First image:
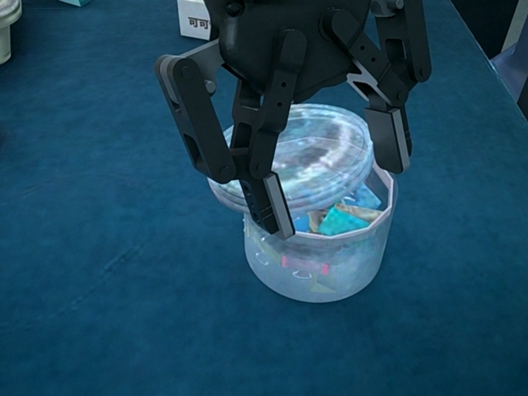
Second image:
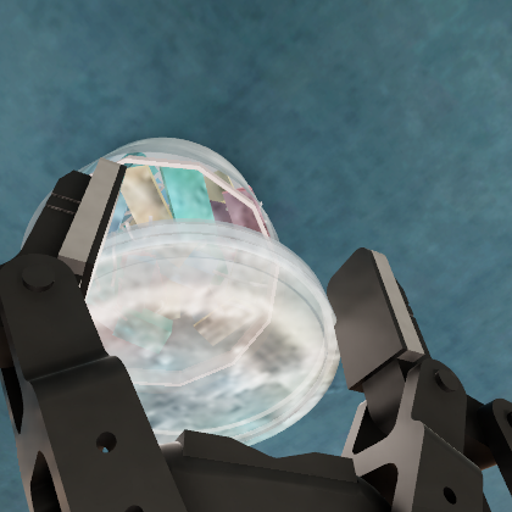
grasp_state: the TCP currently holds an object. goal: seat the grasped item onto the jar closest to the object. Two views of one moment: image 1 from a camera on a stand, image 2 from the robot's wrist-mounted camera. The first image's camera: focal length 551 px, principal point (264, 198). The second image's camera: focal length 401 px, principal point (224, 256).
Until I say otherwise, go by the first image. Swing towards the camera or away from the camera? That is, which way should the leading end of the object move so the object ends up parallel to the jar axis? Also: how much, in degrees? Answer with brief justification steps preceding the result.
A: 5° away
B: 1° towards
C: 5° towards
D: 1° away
Leading end at (290, 162)
10 mm back along its center line: (287, 149)
If it were straight, that would be at (290, 150)
The difference has a component of 1.0 px away from the camera
At about 1.07 px/mm, that's 1.0 / 1.07 = 0.9 mm
Its rear end leans asin(0.9 / 10) = 5° that way, so its leading end points towards the camera
Final answer: A
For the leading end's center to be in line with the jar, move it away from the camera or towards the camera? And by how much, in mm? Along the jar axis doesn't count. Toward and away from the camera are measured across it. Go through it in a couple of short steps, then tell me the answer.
The first image: leading end at (290, 162), jar at (319, 182)
The second image: leading end at (187, 345), jar at (155, 285)
Let g be the gap along the axis, d the offset away from the first image's camera, and s the offset to the right in the first image
s ≈ -19.5 mm
In the first image it looks 9.9 mm out along the axis: 0.74 g + 0.68 d + 0.03 s = 9.9
In the second image it looks 15.4 mm across the axis (right is positive): -0.71 d - 0.7 s = 15.4
Solving: g = 16.4 mm, d = -2.5 mm
Final answer: 2.5 mm away
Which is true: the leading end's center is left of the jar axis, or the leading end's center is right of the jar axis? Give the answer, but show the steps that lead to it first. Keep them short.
Leading end at (290, 162), jar at (319, 182)
Gap along the axis ≈ 16.4 mm
Pushed straight on, it lands at (288, 182)
Its miss has a component of 30.9 px left
Scale that way ≈ 1.59 px/mm
Offset = 30.9 / 1.59 = 19.4 mm
Final answer: left
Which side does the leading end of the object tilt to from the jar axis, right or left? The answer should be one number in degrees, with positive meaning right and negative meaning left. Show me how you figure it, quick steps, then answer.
Leading end at (290, 162)
10 mm back along its center line: (287, 149)
If it were straight, that would be at (290, 150)
The difference has a component of 3.6 px left
At about 1.67 px/mm, that's 3.6 / 1.67 = 2.2 mm
Its rear end leans asin(2.2 / 10) = 13° that way, so its leading end points right
Final answer: 13
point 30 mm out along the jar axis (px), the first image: (324, 145)
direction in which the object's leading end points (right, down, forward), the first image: [0.20, 0.78, 0.60]
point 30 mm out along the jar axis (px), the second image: (145, 327)
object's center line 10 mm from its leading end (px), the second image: (187, 368)
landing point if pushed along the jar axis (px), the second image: (188, 321)
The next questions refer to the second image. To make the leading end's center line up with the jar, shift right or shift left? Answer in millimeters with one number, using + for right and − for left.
-14.0
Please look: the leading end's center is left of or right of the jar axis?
right
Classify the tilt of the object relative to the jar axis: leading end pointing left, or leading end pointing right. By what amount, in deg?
3° left
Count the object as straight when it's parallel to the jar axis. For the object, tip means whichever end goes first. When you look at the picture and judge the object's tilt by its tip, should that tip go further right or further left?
The tip should go further right.
